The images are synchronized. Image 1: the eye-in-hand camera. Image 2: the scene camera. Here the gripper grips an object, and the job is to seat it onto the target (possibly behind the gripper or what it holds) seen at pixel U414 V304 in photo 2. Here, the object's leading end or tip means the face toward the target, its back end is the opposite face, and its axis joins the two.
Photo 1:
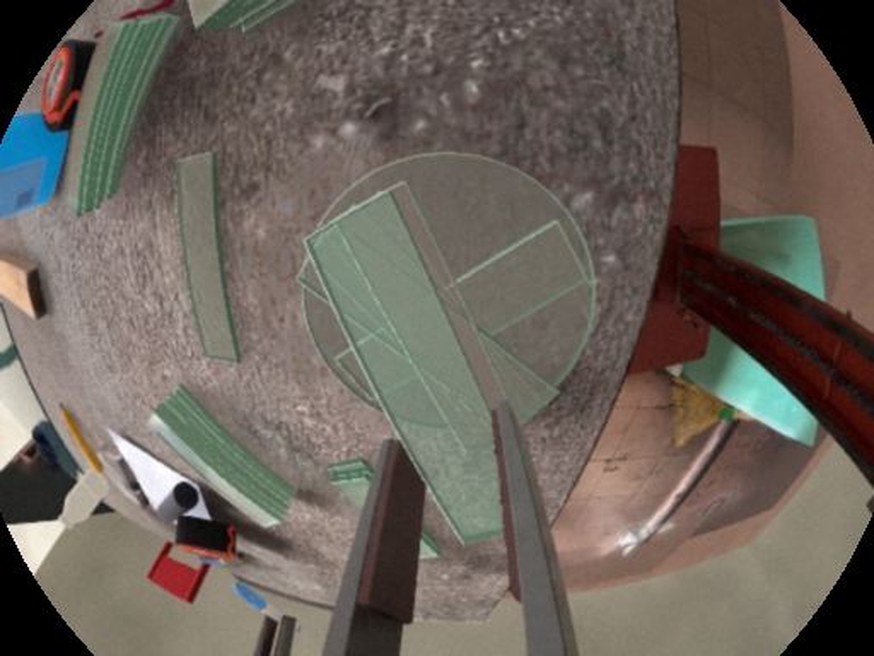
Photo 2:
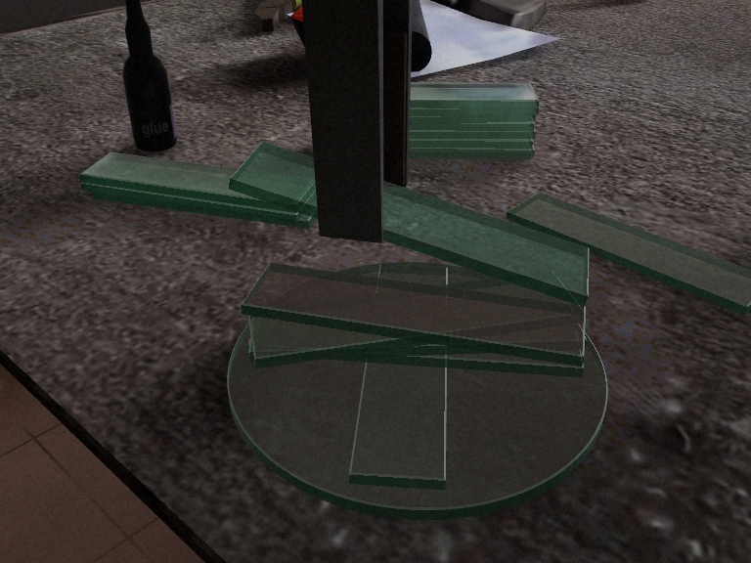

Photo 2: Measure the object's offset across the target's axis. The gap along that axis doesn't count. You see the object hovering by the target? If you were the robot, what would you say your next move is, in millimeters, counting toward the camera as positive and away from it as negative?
+2 mm
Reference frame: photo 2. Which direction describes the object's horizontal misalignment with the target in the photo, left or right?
Left
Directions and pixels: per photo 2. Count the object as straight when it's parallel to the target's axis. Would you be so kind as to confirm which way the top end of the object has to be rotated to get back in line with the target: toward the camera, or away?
Away
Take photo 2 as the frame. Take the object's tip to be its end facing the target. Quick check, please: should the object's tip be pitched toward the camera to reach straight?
Yes
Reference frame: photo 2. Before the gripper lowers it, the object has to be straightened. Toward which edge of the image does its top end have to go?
Left
